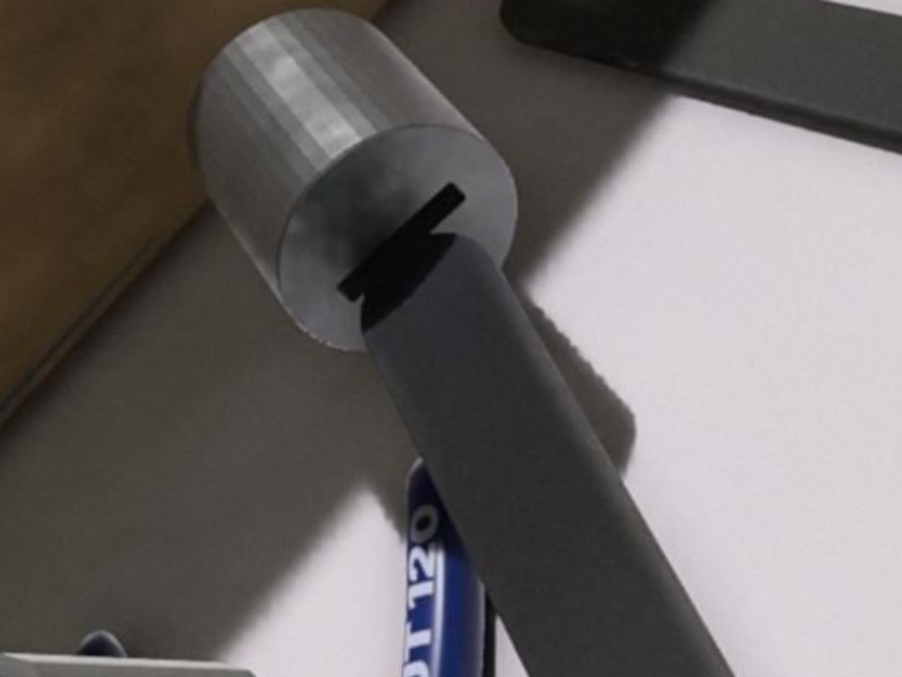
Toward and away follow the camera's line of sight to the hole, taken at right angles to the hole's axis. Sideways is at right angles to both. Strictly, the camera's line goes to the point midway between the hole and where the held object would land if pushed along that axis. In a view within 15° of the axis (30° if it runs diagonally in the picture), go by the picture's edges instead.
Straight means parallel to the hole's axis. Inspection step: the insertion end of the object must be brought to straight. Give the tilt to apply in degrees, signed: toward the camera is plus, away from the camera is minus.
-10°

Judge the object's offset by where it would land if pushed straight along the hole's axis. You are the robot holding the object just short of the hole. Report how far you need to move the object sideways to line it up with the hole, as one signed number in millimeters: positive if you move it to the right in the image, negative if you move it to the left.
+0.6 mm

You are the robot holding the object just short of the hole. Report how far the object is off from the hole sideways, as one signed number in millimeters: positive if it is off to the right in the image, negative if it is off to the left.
-0.6 mm

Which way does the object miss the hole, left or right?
left

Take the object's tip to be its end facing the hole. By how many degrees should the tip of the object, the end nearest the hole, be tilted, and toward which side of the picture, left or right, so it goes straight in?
9° to the left

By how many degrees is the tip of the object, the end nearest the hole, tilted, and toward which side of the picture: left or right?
9° to the right

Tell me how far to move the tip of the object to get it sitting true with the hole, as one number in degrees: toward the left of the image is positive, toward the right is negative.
9°

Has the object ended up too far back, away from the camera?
Yes

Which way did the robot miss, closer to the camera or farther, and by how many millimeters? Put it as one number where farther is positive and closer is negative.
+0.6 mm
